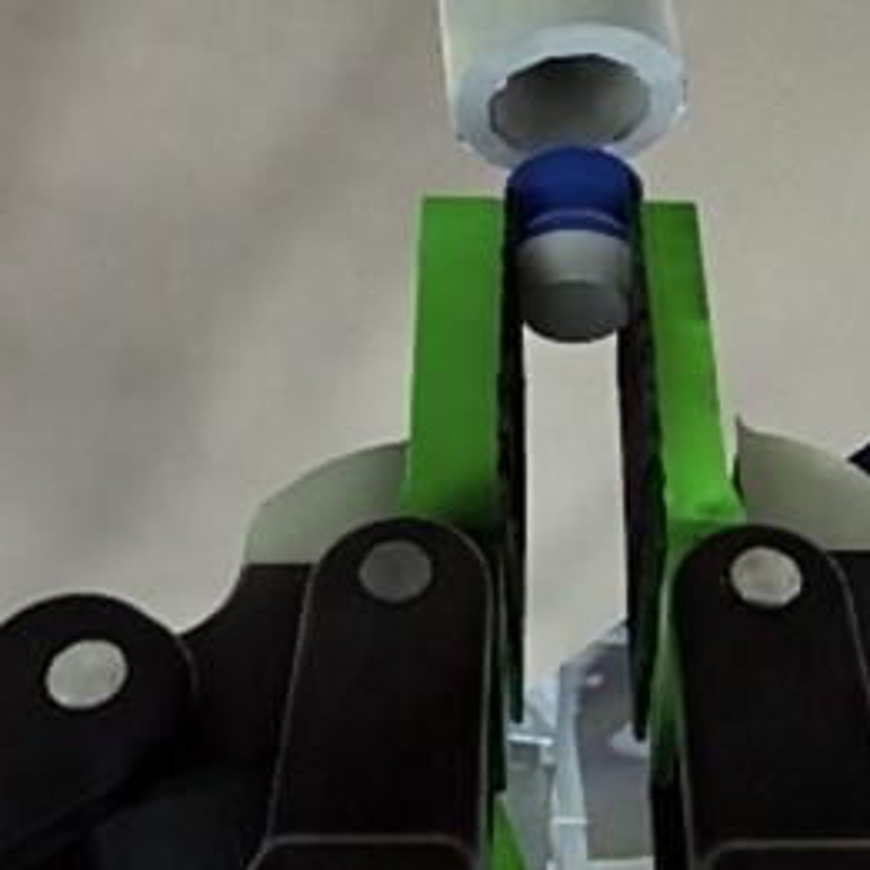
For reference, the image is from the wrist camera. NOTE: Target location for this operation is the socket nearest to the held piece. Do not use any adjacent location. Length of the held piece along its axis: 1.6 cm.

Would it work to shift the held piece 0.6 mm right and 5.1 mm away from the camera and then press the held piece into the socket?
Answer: No. That move goes the wrong way. Swing the held piece's back end 6.4° right and 6.4° away from the camera, pivoting on its leading end. Move the held piece 0.6 mm right and 5.1 mm towards the camera. Then push it straight in.
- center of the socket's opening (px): (570, 108)
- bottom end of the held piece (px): (574, 175)
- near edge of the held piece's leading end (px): (568, 133)
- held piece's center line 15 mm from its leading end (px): (574, 303)
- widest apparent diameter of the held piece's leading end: 124 px
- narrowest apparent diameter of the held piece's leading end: 82 px
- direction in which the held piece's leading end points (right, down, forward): [-0.02, -0.79, 0.62]
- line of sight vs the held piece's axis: 48.5°
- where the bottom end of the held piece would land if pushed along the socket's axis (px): (568, 141)
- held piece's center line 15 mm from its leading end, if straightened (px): (594, 312)
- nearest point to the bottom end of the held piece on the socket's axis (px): (575, 142)
